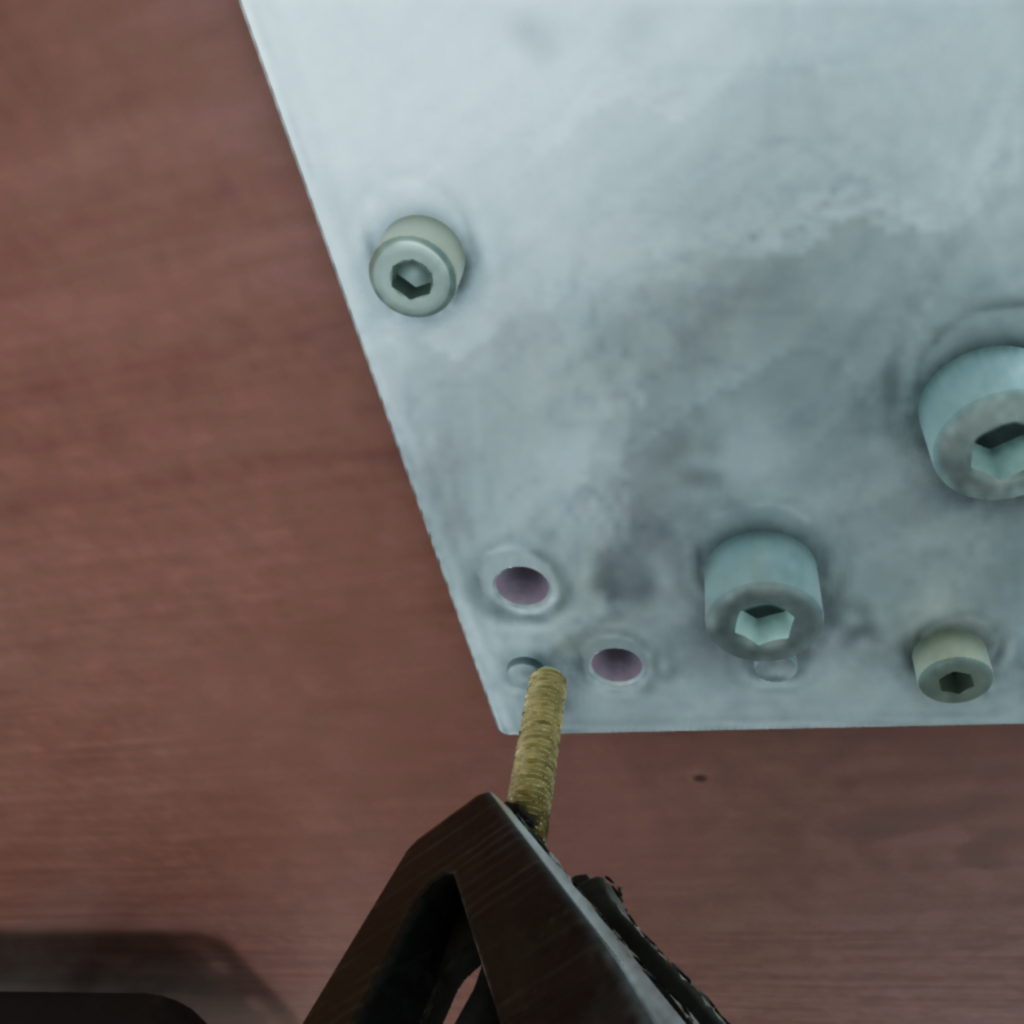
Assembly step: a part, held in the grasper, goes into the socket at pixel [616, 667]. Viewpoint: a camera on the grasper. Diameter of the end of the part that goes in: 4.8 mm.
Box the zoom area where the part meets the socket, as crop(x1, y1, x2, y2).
crop(360, 614, 770, 1024)
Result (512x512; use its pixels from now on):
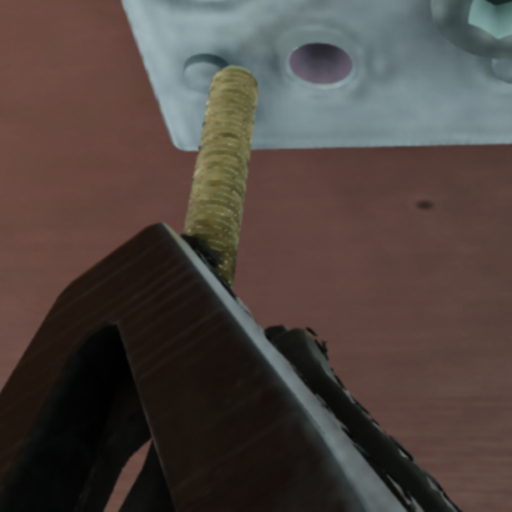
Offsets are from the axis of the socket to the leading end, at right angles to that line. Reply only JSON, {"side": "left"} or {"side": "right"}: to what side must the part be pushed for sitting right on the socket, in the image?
{"side": "right"}
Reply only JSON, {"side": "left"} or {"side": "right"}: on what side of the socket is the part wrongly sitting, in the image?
{"side": "left"}
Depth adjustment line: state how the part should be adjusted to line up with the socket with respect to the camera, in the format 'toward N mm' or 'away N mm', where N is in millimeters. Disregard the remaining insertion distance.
away 0.6 mm
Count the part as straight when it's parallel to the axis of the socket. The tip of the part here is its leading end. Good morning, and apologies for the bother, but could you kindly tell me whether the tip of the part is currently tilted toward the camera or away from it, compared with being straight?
Away
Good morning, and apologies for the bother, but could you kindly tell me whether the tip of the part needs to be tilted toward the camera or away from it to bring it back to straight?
Toward
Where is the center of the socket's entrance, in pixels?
(320, 66)
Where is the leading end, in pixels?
(235, 79)
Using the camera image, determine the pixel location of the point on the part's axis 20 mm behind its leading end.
(212, 222)
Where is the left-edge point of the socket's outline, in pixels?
(288, 62)
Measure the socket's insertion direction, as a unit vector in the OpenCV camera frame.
[0.13, -0.65, 0.75]
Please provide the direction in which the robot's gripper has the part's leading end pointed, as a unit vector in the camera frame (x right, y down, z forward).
[0.13, -0.48, 0.87]
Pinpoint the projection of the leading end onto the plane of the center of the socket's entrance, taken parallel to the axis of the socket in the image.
(238, 52)
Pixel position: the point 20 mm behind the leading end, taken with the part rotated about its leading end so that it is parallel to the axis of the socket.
(211, 253)
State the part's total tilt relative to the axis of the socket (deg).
12 degrees
